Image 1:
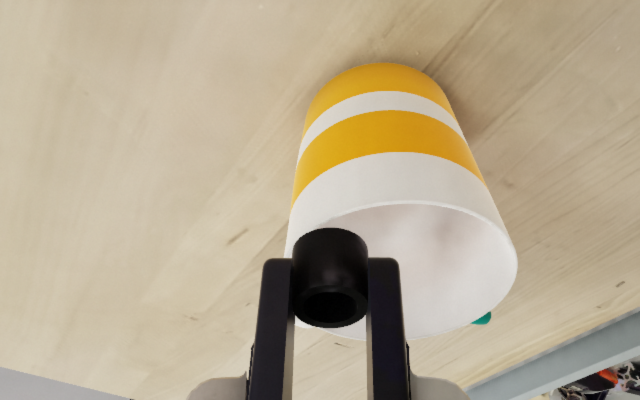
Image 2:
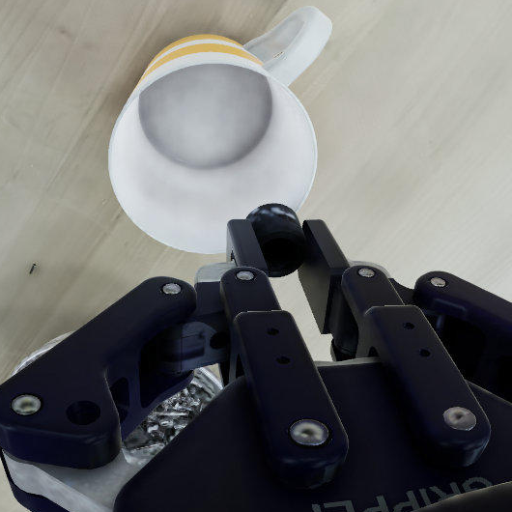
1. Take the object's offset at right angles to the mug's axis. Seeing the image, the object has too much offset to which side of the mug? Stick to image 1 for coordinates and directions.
The left
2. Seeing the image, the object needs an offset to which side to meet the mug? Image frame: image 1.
The right
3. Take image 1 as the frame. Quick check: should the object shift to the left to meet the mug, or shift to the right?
It should shift to the right.
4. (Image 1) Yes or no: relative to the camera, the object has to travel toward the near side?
No
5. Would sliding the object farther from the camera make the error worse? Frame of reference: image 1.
No
